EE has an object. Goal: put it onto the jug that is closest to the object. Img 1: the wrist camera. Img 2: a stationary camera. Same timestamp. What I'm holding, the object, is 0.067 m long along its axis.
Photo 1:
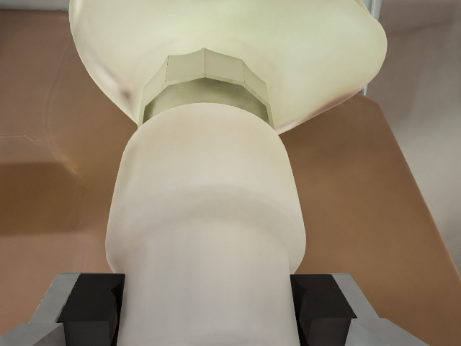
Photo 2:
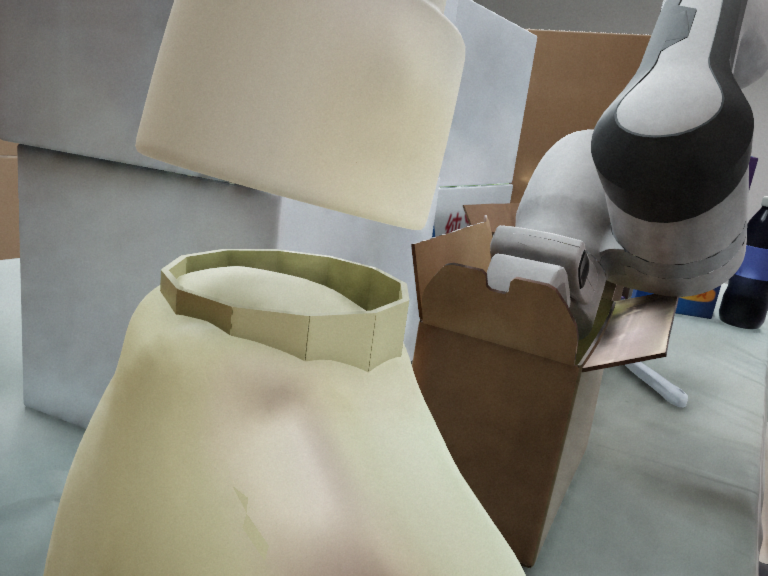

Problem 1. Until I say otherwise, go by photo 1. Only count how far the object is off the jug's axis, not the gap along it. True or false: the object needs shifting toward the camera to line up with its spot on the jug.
True
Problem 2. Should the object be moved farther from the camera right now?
No
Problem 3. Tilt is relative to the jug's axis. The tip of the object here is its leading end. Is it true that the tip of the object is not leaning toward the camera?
Yes
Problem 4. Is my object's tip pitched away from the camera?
Yes.
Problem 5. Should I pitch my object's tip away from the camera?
No.
